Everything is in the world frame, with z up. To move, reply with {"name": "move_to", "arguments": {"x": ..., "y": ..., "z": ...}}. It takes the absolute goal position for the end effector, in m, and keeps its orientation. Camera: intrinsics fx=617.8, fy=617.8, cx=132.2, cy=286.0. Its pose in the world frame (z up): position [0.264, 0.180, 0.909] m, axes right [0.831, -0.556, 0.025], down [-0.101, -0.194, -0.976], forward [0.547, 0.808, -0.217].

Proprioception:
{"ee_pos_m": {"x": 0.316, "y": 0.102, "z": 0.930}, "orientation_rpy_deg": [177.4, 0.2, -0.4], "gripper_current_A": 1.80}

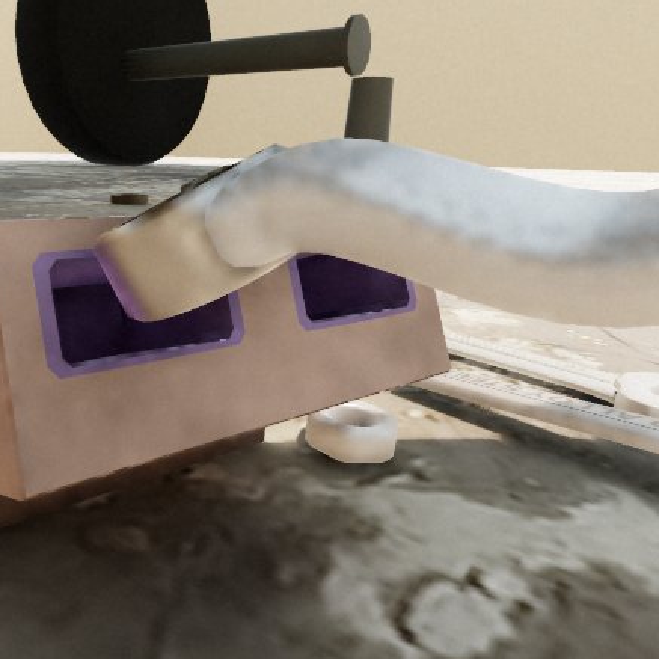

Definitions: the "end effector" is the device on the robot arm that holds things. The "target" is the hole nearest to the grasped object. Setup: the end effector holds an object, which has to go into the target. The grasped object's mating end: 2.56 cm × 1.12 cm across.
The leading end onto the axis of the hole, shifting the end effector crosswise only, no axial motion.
{"name": "move_to", "arguments": {"x": 0.315, "y": 0.100, "z": 0.924}}
